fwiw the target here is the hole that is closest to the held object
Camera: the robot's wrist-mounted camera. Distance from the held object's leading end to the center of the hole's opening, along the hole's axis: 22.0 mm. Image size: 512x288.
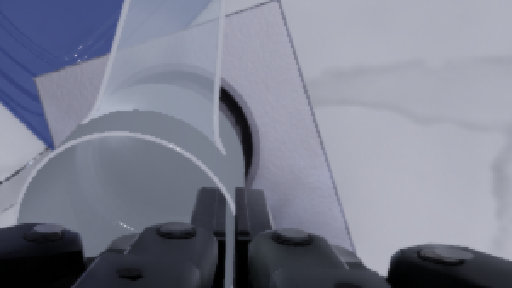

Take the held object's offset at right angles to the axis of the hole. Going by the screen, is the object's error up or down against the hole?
The error is down on the screen.
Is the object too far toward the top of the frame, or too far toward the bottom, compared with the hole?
Too far toward the bottom
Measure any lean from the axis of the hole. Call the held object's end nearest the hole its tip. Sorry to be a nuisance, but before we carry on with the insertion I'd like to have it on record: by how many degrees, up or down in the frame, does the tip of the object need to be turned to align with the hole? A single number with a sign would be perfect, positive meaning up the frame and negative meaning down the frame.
-12°
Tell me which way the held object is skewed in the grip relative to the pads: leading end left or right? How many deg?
right, 2°
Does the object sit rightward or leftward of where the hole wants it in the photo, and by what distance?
Leftward, 1.1 mm
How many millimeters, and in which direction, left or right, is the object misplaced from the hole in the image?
1.1 mm, left
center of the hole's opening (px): (173, 148)
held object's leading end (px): (159, 163)
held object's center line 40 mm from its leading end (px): (131, 228)
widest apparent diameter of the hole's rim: 157 px
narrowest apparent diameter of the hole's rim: 153 px
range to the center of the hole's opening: 20.1 cm
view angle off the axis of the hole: 10°
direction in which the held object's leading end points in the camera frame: [0.19, -0.27, 0.94]
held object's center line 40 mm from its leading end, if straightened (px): (130, 189)
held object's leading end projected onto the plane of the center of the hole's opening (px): (169, 153)
